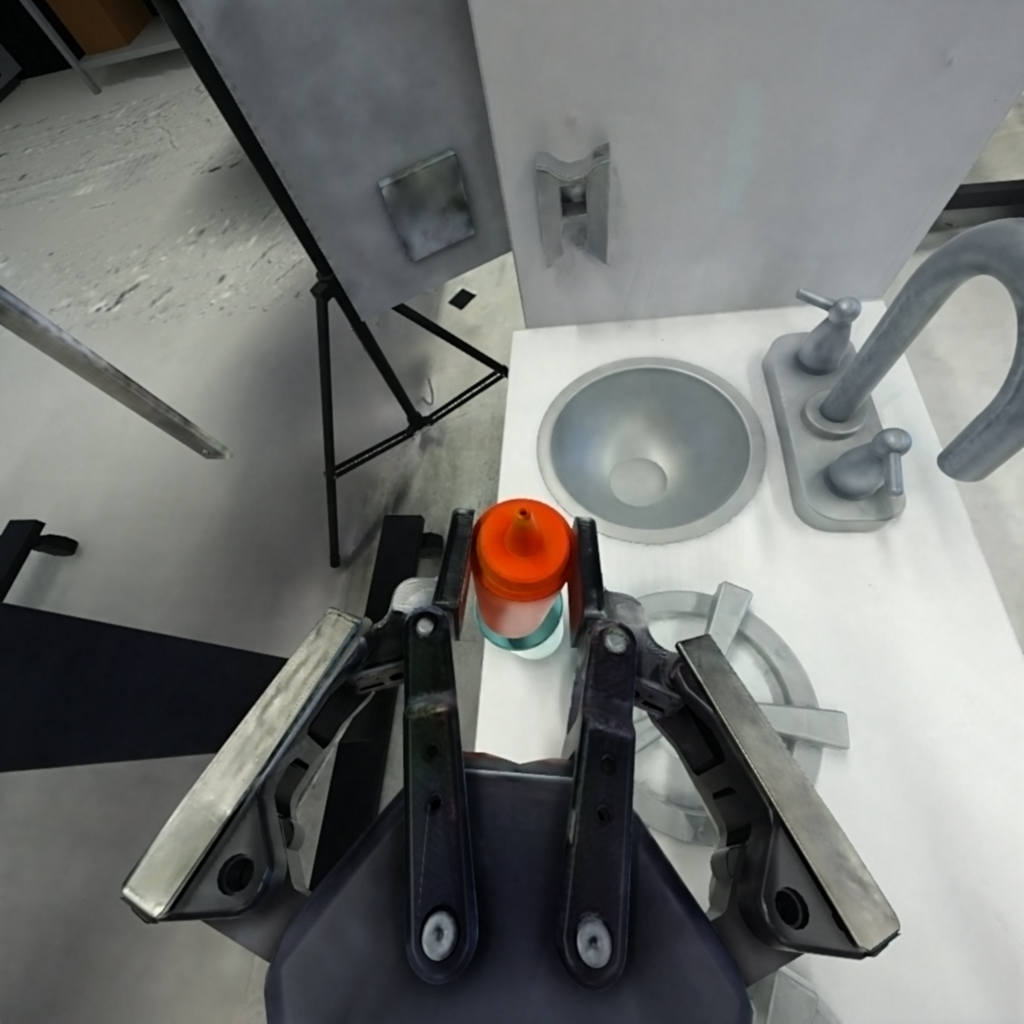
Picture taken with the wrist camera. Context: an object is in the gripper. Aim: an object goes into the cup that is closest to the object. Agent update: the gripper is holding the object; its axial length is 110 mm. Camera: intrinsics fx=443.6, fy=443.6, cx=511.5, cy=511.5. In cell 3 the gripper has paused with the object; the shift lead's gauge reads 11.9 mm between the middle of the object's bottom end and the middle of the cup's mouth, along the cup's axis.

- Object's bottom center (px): (512, 602)
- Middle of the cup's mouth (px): (517, 603)
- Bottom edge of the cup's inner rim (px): (517, 648)
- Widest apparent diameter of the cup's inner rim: 87 px
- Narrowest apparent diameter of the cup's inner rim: 83 px
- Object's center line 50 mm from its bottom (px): (517, 575)
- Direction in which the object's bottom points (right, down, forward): [-0.04, 0.40, 0.92]
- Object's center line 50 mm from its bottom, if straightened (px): (491, 572)
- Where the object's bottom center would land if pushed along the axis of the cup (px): (516, 608)
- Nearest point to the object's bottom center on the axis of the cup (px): (513, 598)
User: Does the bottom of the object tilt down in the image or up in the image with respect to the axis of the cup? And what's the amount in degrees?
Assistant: Up, 1.7°
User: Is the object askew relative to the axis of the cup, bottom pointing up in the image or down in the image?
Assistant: Up
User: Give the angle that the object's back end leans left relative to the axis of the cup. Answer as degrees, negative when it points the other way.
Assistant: -11.7
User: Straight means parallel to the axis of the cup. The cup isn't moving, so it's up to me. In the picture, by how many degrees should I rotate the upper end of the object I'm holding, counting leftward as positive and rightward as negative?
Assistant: 11.7°
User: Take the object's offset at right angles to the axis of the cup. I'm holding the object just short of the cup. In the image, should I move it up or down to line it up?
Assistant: up
